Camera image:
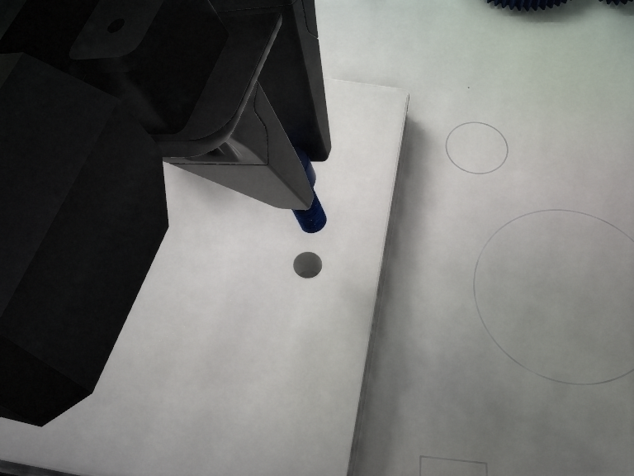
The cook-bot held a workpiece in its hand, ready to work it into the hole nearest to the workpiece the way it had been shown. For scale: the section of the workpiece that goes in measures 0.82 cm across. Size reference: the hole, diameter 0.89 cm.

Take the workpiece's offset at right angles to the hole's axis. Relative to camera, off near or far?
Far
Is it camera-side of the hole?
No.
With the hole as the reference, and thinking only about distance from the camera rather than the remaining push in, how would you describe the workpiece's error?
Further from the camera than the target
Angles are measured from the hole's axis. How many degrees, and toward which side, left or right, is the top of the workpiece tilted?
14 degrees, left
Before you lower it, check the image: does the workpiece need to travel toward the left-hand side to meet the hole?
Yes
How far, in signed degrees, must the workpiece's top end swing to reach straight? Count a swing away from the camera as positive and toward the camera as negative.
-7°
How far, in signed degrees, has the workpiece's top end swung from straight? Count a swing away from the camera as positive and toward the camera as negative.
+7°
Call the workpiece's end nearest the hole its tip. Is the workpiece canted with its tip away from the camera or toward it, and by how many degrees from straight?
Tip toward the camera, 7°
